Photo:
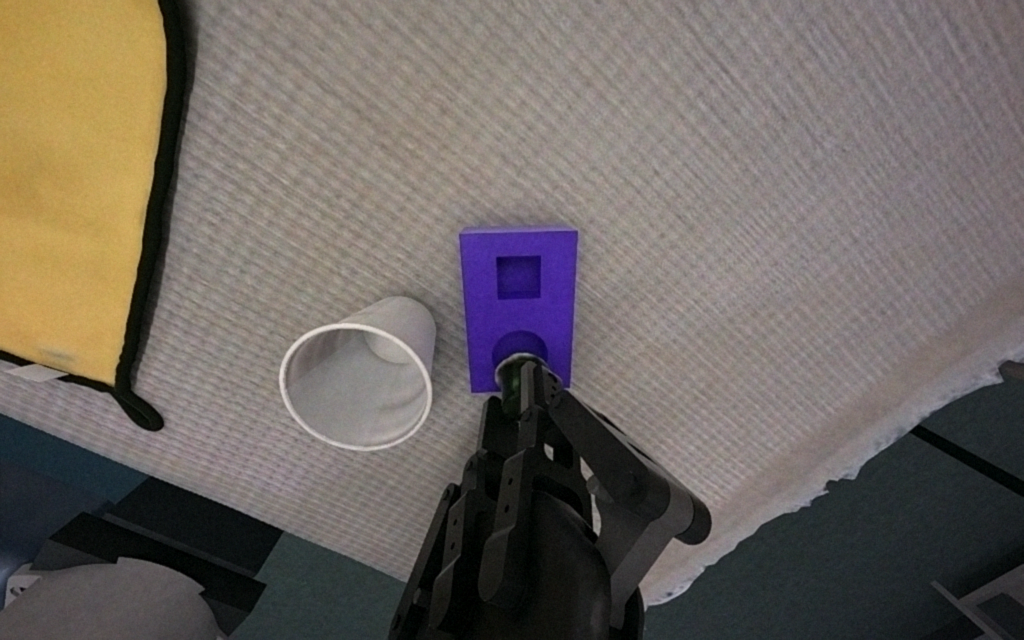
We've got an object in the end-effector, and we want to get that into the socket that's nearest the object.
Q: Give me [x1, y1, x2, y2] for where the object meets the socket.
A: [460, 280, 580, 400]
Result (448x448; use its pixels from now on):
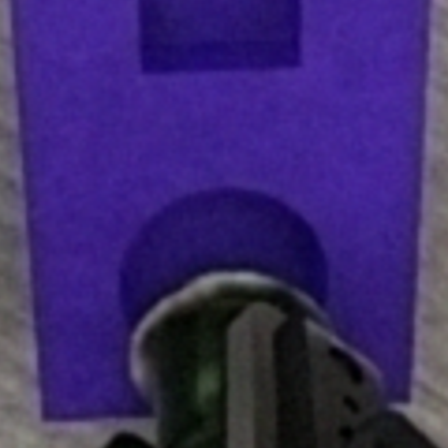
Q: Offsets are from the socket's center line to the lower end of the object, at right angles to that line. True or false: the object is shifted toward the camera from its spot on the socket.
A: False
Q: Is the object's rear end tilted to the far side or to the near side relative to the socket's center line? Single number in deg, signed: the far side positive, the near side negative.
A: 10
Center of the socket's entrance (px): (223,285)
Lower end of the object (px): (233,354)
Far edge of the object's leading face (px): (247,428)
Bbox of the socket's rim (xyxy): [118, 188, 328, 376]
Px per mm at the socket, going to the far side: 5.1
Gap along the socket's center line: 13 mm
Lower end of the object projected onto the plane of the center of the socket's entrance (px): (226,315)
